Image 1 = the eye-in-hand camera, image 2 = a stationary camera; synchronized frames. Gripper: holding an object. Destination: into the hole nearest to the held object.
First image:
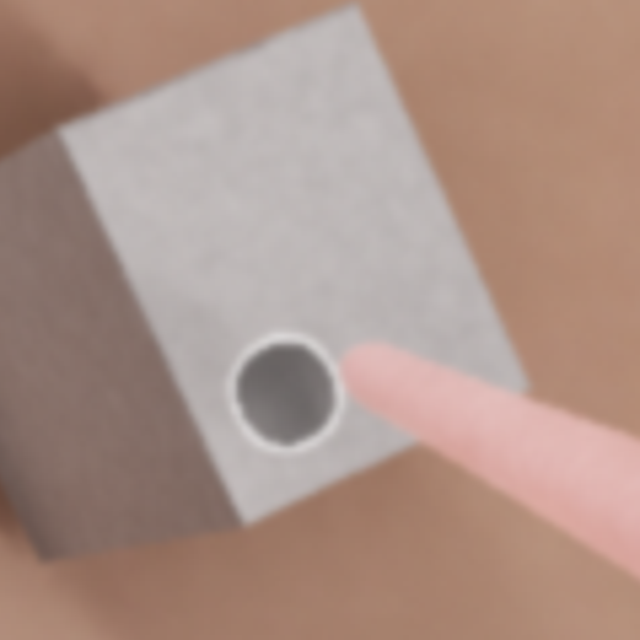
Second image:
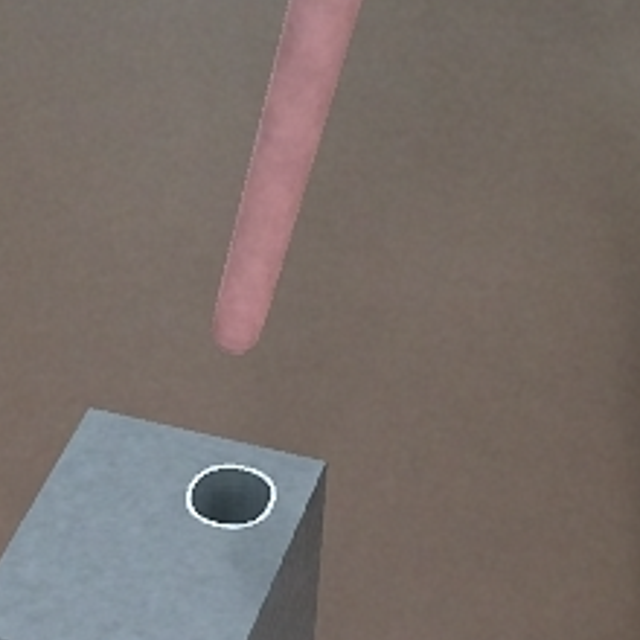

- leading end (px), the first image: (364, 369)
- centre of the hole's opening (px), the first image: (286, 393)
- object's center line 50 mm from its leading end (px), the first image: (555, 463)
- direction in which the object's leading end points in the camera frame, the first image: [-0.32, -0.17, 0.93]
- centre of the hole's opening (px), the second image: (230, 495)
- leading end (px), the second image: (230, 349)
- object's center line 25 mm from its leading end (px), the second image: (307, 67)
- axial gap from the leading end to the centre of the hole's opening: 17 mm
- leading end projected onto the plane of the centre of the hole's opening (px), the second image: (229, 496)
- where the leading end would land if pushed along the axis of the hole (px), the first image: (286, 390)
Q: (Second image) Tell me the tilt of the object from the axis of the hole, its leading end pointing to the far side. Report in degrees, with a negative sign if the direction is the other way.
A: -4
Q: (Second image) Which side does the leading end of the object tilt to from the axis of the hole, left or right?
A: left
